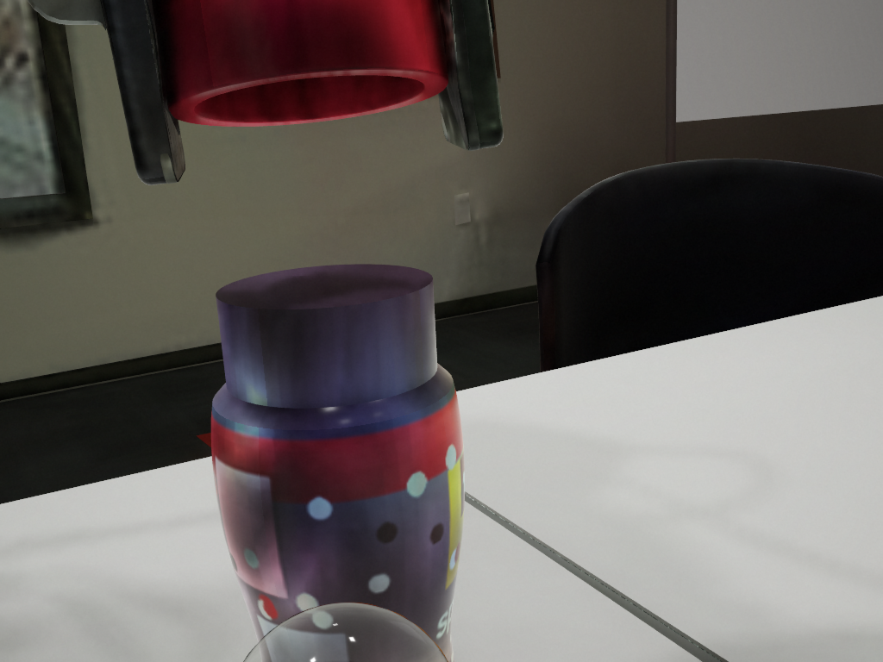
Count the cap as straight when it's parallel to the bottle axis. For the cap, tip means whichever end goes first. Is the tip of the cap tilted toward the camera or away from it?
toward
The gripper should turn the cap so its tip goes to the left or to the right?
So the tip goes to the left.
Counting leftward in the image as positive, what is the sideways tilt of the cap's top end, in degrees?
3°
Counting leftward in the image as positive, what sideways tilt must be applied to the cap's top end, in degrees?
-3°
